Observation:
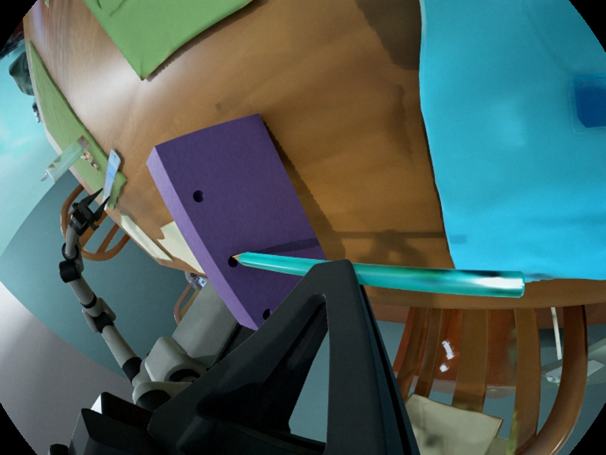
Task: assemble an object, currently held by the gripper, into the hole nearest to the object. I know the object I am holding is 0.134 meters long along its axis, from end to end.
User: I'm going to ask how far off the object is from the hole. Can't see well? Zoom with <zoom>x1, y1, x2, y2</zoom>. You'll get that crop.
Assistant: <zoom>190, 190, 290, 290</zoom>
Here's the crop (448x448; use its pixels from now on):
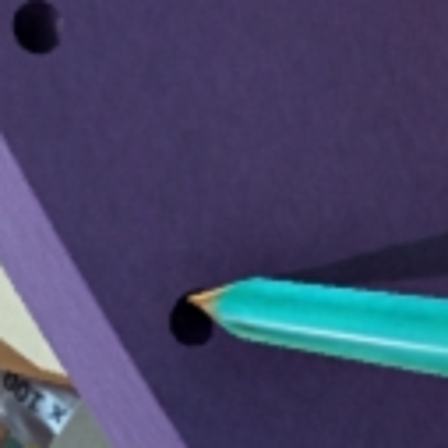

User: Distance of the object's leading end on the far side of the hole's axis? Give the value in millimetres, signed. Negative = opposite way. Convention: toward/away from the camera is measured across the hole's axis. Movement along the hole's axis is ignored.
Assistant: -2

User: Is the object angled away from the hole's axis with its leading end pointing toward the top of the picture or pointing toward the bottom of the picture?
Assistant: up

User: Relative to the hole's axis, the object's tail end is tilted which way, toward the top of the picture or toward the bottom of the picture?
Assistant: down

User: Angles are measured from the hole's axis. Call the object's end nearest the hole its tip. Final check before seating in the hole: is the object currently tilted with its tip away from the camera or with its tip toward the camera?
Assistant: It is tilted with its tip 2° toward the camera.

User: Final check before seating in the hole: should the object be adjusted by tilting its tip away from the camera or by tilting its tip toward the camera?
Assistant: It should be adjusted by tilting its tip 2° away from the camera.

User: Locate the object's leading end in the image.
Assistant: [190, 298]

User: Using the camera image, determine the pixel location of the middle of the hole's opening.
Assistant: [196, 317]

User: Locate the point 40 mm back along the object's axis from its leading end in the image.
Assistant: [395, 329]

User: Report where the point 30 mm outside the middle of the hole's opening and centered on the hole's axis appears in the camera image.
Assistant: [330, 318]

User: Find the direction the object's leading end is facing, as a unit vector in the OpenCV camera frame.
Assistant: [-0.74, 0.01, 0.68]

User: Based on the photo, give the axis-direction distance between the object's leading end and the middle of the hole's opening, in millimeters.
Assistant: 1 mm

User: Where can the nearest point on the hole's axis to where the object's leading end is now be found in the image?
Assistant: [200, 317]

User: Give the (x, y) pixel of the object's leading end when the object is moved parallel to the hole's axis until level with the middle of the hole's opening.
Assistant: [186, 298]
